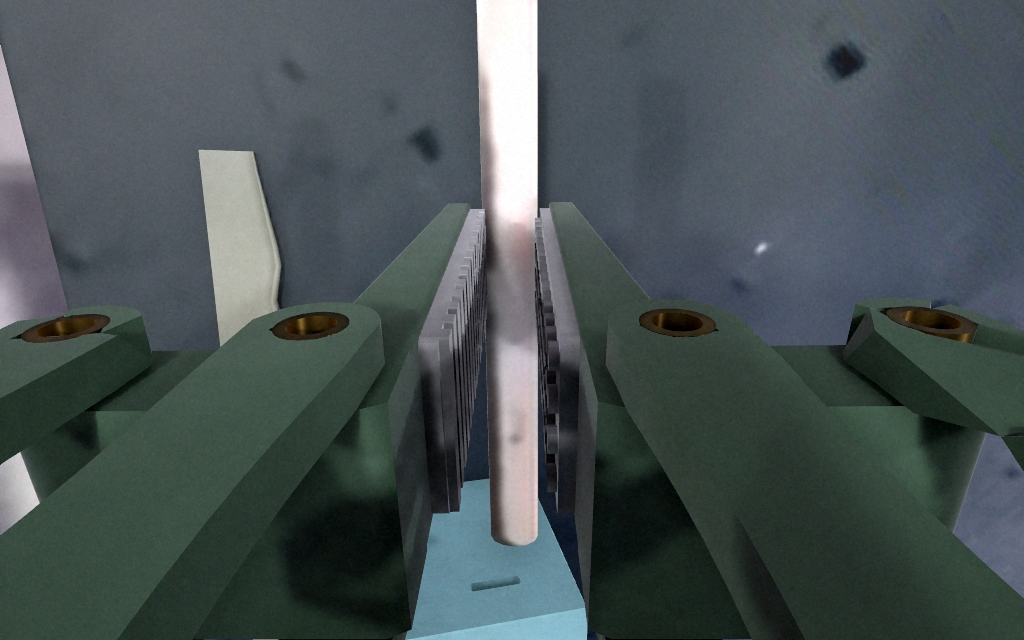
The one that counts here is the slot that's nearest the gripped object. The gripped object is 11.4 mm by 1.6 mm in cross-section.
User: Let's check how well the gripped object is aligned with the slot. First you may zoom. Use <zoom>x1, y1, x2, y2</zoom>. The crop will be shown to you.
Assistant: <zoom>420, 410, 650, 640</zoom>
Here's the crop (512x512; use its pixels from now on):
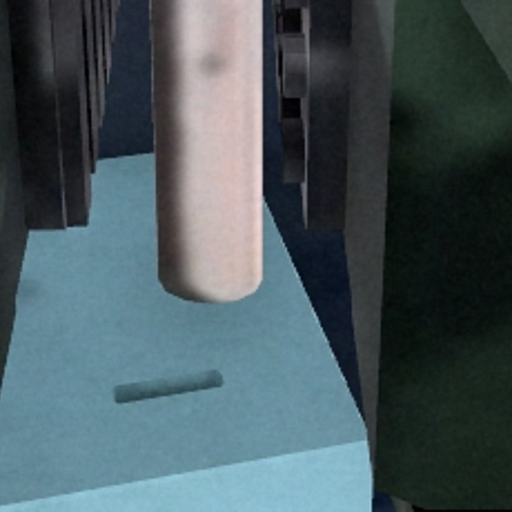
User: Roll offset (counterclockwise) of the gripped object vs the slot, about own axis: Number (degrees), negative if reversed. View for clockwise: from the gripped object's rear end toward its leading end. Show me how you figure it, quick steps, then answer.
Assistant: Across its leading end, its midline runs from (166, 300) to (254, 301)
Matched to the slot, that would run from (167, 307) to (252, 294)
So it's rolled about 14° clockwise
=> -14
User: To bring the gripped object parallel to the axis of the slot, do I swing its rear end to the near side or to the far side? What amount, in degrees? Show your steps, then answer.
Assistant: Leading end at (210, 300)
30 mm back along its center line: (207, 52)
If it were straight, that would be at (207, 55)
The difference has a component of 3.1 px to the far side
At about 4.71 px/mm, that's 3.1 / 4.71 = 0.7 mm
Its rear end leans asin(0.7 / 30) = 1° that way, so its leading end points to the near side
=> Near side, 1°
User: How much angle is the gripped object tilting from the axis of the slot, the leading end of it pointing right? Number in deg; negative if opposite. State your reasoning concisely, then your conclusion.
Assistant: Leading end at (210, 300)
30 mm back along its center line: (207, 52)
If it were straight, that would be at (207, 55)
The difference has a component of 0.5 px left
At about 9.73 px/mm, that's 0.5 / 9.73 = 0.1 mm
Its rear end leans asin(0.1 / 30) = 0° that way
=> 0
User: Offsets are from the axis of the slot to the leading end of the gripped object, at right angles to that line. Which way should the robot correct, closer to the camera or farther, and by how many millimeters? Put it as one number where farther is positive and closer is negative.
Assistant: +1.9 mm
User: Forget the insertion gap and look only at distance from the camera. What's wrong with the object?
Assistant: Too close to the camera.
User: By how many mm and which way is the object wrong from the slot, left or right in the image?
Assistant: 4.9 mm right
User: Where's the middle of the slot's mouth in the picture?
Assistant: (168, 386)
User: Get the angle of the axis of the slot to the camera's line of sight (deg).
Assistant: 49°
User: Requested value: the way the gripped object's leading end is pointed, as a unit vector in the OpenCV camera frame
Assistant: [0.01, 0.96, 0.28]
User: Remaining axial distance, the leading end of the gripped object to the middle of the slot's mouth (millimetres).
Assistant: 12.9 mm
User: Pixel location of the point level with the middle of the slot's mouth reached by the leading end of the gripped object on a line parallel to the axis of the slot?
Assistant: (211, 397)
